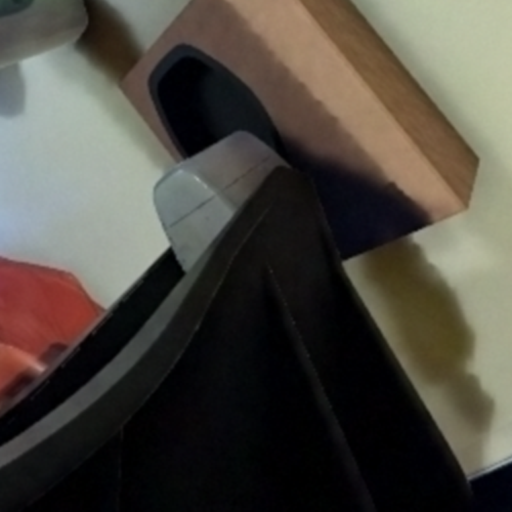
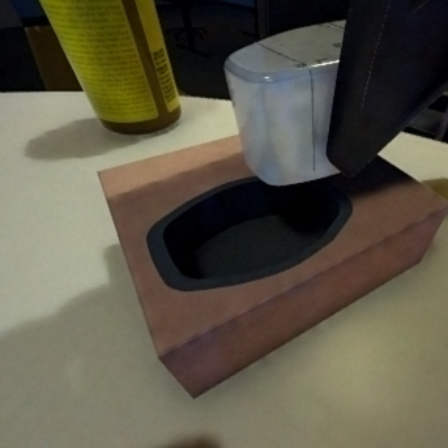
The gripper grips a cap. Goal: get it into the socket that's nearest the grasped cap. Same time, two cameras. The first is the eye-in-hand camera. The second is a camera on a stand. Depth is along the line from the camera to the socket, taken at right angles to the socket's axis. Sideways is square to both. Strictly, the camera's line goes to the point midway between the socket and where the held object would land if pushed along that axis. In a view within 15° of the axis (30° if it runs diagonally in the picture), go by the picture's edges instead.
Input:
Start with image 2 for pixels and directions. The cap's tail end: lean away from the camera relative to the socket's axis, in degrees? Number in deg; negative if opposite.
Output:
-2

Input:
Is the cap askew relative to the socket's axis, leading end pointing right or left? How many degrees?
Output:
5° right

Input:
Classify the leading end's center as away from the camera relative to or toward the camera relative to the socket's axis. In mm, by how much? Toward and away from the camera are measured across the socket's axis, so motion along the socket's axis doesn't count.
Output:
20.8 mm away
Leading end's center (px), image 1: x=267, y=204
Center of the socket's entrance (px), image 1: x=216, y=129
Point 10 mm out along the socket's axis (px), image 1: x=199, y=142
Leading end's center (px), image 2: x=318, y=145
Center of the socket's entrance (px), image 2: x=256, y=218
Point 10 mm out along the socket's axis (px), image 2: x=253, y=190
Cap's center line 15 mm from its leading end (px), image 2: x=317, y=94
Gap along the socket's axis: 11.7 mm
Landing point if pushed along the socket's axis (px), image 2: x=315, y=177
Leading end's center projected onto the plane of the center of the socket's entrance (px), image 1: x=284, y=185

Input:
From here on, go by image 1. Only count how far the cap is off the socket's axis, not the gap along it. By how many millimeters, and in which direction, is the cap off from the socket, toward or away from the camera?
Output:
5.5 mm toward the camera
